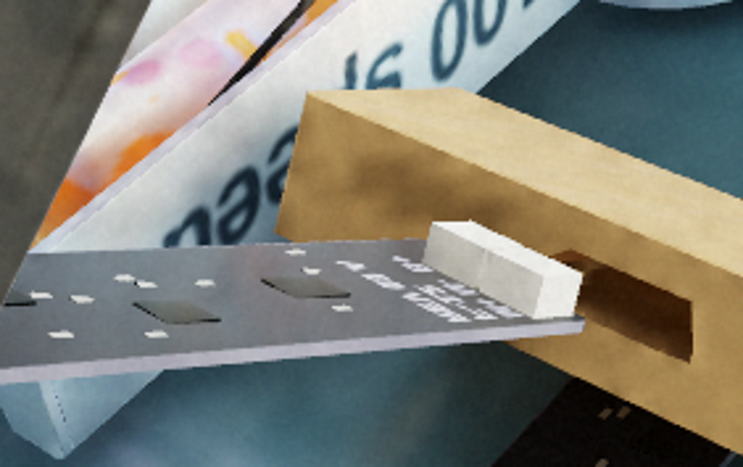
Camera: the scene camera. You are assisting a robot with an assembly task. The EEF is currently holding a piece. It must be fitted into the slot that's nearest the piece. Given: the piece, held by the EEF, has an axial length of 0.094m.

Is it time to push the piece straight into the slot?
No. Tilt the piece's back end 3° toward the bottom of the picture and 4° toward the viewer, pivoting on its leading end. Move the piece 3.8 mm toward the bottom of the picture. Then push it straight in.
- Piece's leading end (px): [508, 263]
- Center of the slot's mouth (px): [602, 294]
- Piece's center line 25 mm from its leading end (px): [300, 274]
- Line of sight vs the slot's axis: 34°
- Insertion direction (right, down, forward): [0.62, 0.03, 0.79]
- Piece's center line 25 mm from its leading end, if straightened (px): [317, 287]
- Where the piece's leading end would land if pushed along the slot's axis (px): [593, 253]
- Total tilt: 5°
